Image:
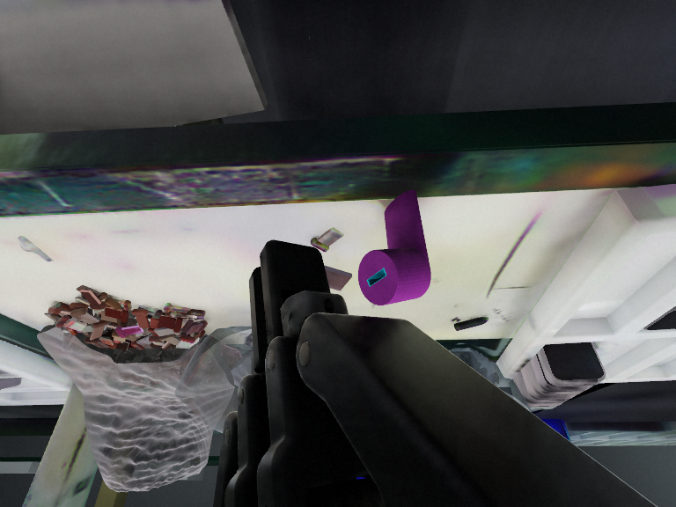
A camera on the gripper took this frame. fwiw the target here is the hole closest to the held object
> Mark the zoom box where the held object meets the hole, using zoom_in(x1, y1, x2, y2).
zoom_in(310, 220, 420, 330)
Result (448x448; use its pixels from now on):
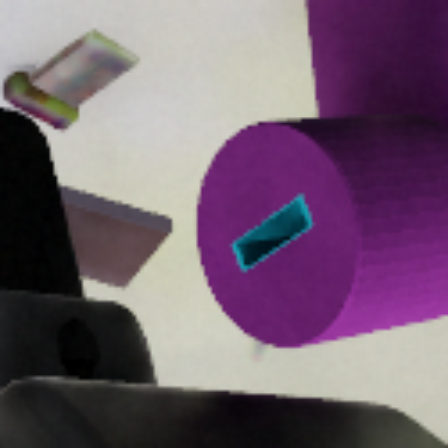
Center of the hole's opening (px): (271, 234)
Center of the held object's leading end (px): (148, 255)
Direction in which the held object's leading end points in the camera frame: [0.89, 0.28, 0.37]
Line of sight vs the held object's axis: 66°
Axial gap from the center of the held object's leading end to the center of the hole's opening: 19.4 mm
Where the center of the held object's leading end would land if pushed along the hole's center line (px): (284, 237)
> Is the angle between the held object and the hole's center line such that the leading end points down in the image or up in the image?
Down
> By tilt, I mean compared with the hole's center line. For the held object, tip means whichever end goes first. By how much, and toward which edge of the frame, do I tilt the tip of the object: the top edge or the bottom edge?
21° toward the top edge
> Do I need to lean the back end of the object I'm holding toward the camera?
Yes.
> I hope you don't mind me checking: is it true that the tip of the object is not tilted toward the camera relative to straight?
No
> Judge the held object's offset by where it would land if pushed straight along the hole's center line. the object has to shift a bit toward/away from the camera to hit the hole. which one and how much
away, 1.9 mm
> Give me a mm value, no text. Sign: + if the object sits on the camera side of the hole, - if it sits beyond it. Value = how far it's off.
1.9
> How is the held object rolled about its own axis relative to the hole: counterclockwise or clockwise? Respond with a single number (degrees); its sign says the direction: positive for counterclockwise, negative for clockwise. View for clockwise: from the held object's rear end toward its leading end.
10
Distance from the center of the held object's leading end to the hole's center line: 1.9 mm
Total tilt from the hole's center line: 25°
